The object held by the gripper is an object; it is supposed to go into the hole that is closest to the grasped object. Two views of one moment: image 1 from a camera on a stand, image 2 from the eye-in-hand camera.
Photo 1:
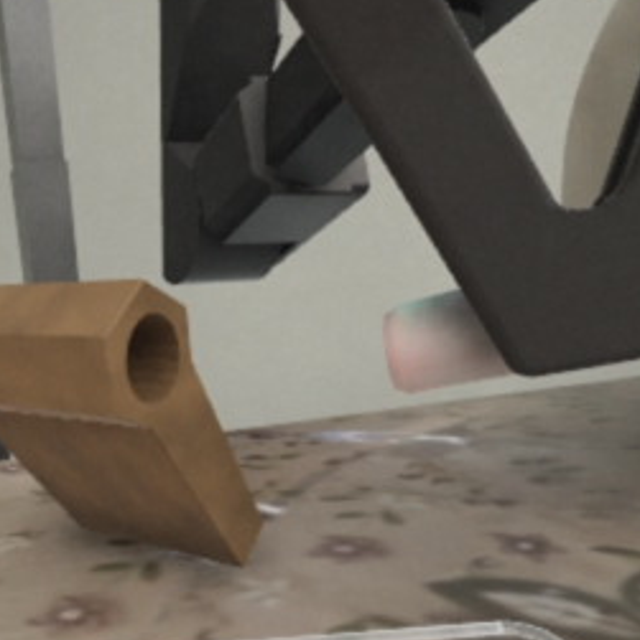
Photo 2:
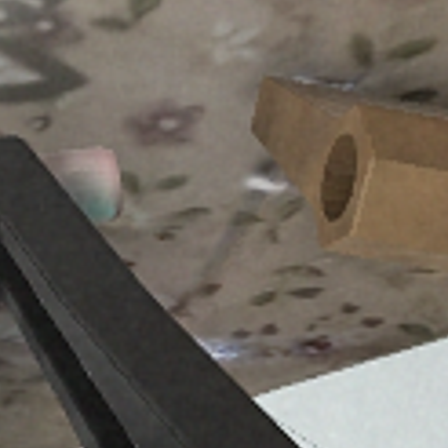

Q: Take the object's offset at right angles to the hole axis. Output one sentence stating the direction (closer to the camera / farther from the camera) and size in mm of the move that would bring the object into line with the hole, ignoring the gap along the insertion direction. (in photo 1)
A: Move it 9 mm closer to the camera.
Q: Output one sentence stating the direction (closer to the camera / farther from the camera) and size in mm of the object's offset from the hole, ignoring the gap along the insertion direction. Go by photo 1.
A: The object is 9 mm farther from the camera.
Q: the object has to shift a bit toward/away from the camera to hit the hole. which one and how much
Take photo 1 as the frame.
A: toward, 9 mm
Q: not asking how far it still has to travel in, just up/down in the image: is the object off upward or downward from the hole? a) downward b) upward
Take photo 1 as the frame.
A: b
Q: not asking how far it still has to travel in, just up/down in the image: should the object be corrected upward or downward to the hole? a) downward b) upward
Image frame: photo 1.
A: a
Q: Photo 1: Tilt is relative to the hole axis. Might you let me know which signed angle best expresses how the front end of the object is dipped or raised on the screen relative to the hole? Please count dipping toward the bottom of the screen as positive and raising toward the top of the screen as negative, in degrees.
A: +15°
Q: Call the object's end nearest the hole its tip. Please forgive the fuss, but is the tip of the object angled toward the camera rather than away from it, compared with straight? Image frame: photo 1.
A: Yes
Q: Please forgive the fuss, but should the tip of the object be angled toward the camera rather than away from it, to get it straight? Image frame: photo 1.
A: No
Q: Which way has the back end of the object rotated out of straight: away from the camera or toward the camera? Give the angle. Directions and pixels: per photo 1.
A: Away from the camera, 8°
